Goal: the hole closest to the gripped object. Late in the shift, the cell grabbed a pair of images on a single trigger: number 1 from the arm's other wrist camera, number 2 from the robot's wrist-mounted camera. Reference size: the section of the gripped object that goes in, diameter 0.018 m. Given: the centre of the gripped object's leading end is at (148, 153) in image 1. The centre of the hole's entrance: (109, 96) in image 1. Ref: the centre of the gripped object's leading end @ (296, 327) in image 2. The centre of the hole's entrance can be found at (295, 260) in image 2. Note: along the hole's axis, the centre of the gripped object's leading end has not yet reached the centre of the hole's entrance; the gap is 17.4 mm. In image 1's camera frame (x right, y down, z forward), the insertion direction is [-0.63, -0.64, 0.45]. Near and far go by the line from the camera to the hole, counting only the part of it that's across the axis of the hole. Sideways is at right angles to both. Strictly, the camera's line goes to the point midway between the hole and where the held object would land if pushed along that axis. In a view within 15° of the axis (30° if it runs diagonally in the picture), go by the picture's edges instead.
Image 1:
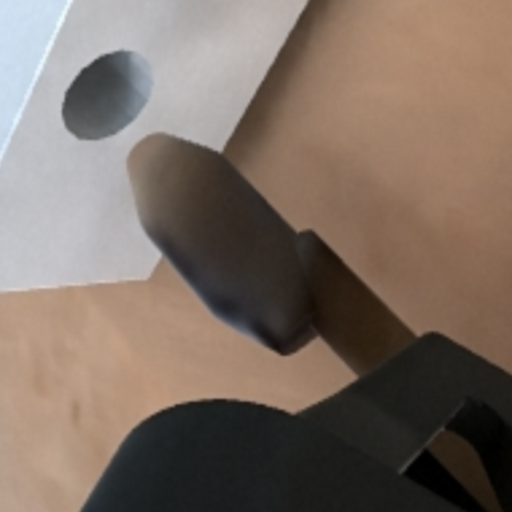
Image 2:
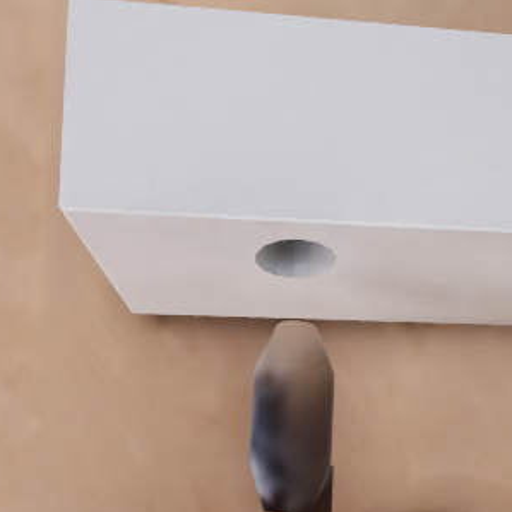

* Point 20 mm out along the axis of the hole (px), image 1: (173, 163)
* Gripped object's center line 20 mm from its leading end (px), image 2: (293, 415)
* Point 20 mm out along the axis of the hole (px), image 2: (295, 343)
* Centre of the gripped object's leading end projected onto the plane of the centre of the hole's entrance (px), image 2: (296, 252)
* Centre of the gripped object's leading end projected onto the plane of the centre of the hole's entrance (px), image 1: (92, 95)

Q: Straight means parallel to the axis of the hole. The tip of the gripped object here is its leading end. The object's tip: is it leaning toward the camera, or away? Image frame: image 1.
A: toward

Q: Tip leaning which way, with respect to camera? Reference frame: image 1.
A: Toward the camera.

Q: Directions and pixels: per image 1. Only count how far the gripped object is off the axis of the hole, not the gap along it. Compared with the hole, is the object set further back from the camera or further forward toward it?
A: Further forward

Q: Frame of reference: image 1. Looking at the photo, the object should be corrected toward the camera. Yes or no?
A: No

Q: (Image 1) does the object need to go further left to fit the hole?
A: no

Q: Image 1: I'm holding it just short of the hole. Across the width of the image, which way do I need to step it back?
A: To the right.
